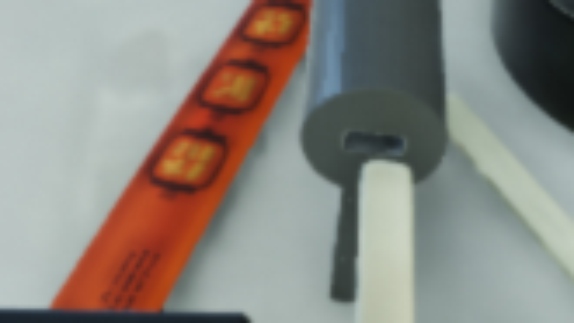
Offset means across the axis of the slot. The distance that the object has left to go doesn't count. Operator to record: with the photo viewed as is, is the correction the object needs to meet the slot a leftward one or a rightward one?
Leftward

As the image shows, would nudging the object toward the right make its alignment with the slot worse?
Yes

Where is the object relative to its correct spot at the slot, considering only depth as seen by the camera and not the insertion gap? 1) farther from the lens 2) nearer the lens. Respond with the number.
1

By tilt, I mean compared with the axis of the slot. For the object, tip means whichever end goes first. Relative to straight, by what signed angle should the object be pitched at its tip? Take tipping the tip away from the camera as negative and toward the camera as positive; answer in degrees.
-6°
